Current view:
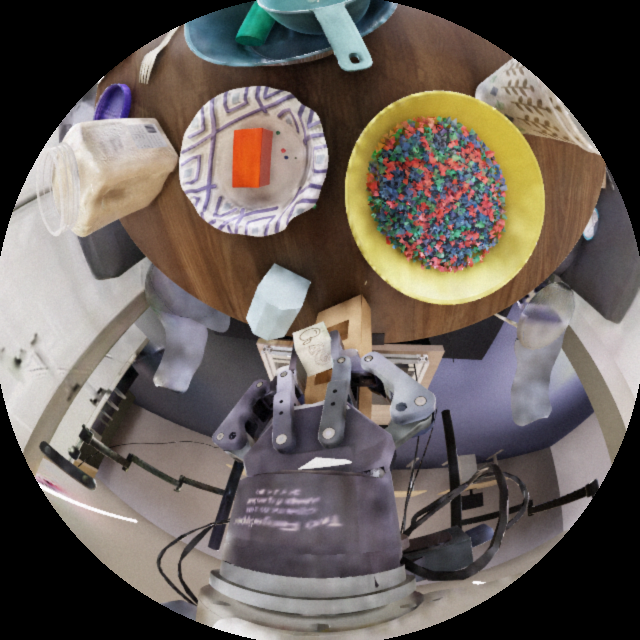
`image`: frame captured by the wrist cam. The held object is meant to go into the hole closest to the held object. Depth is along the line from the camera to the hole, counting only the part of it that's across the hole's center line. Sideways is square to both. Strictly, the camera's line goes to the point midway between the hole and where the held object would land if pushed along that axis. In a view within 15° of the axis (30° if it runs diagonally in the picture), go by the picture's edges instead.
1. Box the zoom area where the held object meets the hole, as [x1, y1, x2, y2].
[300, 300, 400, 400]
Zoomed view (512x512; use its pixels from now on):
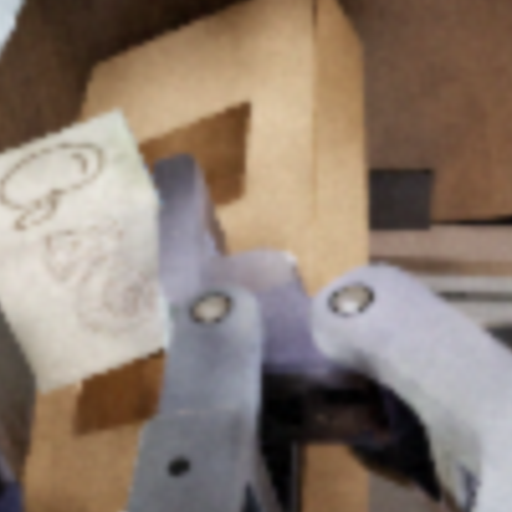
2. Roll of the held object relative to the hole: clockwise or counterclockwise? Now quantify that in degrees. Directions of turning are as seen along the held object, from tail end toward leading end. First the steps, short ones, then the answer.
Across its leading end, its midline runs from (30, 342) to (187, 282)
Matched to the hole, that would run from (32, 321) to (189, 304)
So it's rolled about 23° counterclockwise
=> counterclockwise, 23 degrees
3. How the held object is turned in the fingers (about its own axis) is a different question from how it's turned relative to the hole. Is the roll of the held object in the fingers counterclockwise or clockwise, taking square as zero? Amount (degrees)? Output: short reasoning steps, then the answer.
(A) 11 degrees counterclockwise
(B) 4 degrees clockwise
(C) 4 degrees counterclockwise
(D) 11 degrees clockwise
Across its leading end, its midline runs from (30, 342) to (187, 282)
Square in the fingers, that would run from (30, 332) to (190, 292)
So it's rolled about 11° counterclockwise
=> A
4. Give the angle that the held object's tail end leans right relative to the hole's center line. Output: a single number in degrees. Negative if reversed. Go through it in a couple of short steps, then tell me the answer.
Leading end at (109, 313)
20 mm back along its center line: (71, 225)
If it were straight, that would be at (44, 240)
The difference has a component of 30.3 px right
At about 6.01 px/mm, that's 30.3 / 6.01 = 5.0 mm
Its tail end leans asin(5.0 / 20) = 14° that way, so its leading end points left
=> +14
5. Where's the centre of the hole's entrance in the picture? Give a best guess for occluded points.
(154, 351)
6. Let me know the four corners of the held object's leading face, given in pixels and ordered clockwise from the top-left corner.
(20, 294), (169, 238), (208, 332), (41, 396)
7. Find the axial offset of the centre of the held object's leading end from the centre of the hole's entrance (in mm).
11.7 mm
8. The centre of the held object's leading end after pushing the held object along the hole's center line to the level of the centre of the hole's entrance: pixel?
(143, 351)
